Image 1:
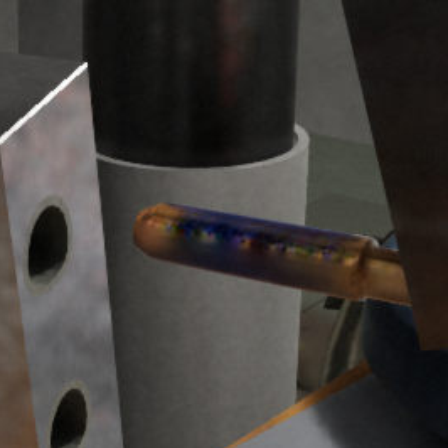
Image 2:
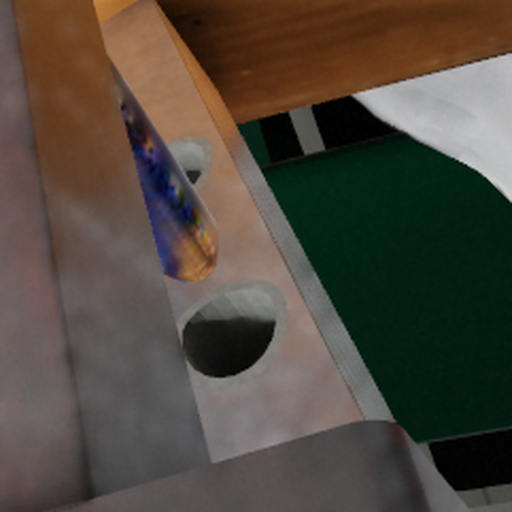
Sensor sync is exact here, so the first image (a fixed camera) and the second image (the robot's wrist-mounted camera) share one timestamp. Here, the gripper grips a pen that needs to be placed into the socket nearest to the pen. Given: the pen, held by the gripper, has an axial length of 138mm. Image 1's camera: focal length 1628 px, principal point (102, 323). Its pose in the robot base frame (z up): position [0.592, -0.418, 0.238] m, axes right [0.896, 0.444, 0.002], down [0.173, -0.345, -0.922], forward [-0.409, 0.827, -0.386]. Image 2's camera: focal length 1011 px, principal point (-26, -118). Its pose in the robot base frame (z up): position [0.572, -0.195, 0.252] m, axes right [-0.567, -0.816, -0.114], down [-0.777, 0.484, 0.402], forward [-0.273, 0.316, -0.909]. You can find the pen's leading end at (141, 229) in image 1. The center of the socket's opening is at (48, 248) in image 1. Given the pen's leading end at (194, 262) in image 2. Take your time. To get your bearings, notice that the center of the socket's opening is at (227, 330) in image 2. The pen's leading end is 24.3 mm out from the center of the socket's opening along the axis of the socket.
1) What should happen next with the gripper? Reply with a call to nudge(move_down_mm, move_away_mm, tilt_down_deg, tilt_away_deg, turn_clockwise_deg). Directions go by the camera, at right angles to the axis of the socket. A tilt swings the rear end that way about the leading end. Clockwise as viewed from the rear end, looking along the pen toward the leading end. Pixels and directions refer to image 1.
nudge(6.9, 9.9, -2, 3, 0)
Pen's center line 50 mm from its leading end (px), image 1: (385, 276)
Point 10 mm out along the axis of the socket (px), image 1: (91, 255)
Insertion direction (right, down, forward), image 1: [-0.90, -0.17, 0.41]
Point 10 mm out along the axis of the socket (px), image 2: (197, 290)
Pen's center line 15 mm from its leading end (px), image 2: (147, 191)
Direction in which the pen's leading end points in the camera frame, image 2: [0.52, 0.81, 0.28]
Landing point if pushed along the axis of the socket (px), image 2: (272, 367)
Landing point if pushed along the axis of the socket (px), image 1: (32, 211)
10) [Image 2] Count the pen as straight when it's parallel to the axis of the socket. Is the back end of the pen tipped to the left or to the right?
right
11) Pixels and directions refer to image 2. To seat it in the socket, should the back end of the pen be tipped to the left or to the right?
left
